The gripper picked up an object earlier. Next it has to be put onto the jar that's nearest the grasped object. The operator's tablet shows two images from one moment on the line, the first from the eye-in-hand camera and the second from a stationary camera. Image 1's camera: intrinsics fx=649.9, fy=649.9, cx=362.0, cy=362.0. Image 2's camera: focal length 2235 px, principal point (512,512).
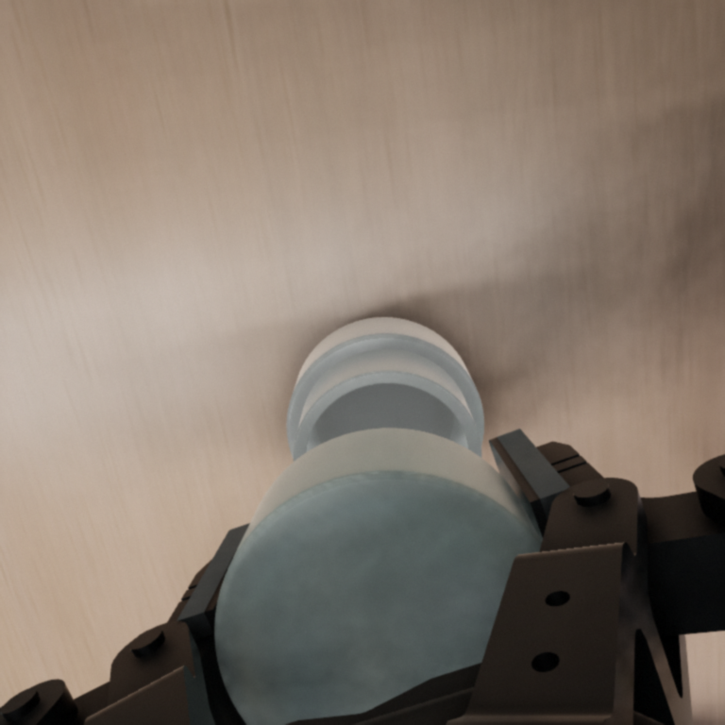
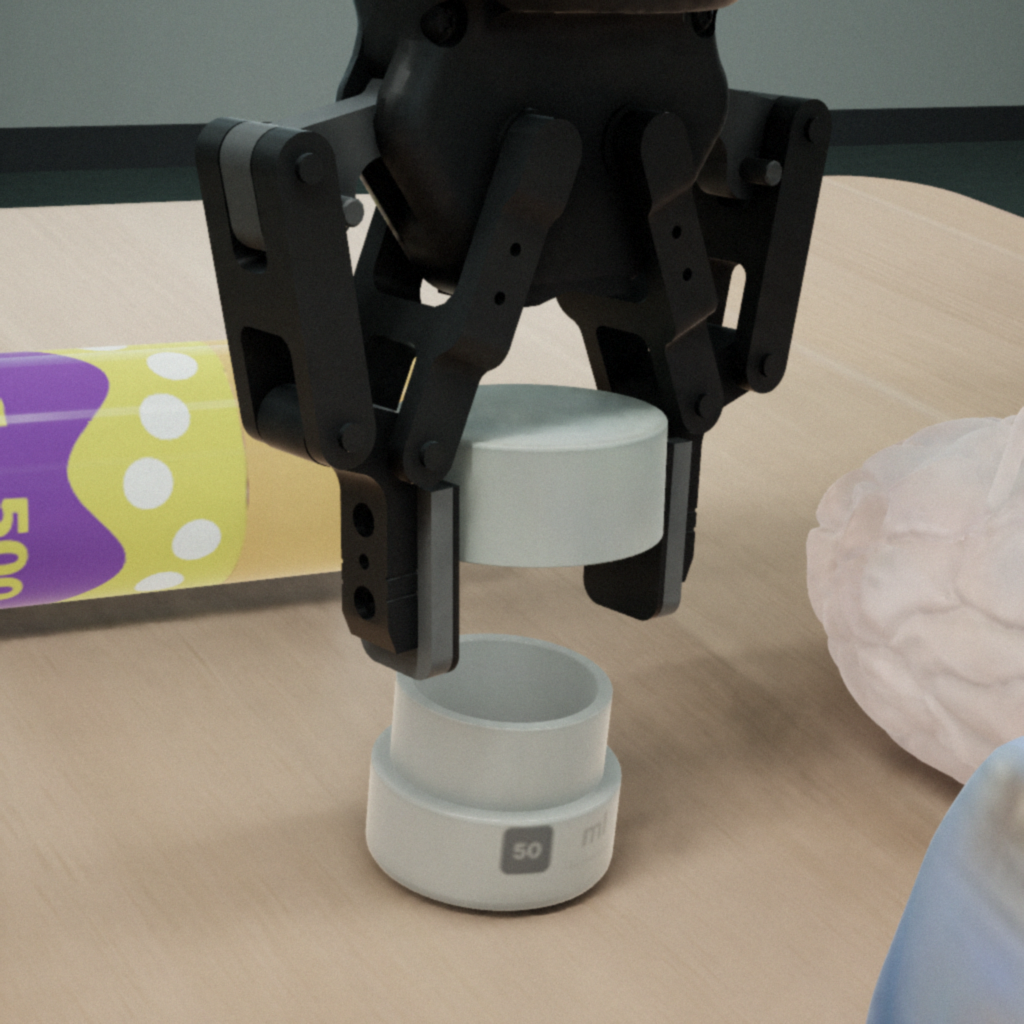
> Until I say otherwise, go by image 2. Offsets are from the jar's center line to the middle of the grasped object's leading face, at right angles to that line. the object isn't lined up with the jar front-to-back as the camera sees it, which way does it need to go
back, away from the camera

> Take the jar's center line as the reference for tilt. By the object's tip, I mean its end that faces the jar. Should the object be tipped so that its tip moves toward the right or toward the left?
Its tip should move toward the left.

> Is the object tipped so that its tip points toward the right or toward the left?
Its tip points toward the right.

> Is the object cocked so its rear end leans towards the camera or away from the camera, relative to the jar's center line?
away

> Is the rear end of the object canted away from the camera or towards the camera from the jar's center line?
away
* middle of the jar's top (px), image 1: (387,460)
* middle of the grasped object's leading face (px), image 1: (390,568)
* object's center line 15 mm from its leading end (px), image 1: (390,613)
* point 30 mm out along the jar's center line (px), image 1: (392,530)
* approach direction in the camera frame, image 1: [0.01, -0.29, 0.96]
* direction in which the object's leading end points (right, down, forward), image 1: [0.03, -0.18, 0.98]
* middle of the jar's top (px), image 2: (504,678)
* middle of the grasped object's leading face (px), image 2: (526,527)
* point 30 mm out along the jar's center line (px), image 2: (517,541)
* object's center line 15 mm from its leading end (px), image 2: (528,453)
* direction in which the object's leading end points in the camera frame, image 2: [-0.02, 0.96, 0.27]
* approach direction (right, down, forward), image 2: [-0.09, 0.93, 0.36]
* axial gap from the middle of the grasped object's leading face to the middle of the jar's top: 35 mm
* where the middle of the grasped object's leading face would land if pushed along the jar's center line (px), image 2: (510,689)
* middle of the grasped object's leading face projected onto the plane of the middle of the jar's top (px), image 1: (385,479)

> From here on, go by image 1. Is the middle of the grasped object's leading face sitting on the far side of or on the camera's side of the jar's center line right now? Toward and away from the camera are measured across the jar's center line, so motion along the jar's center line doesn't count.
far side

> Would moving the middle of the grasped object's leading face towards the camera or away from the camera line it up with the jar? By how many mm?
5 mm towards
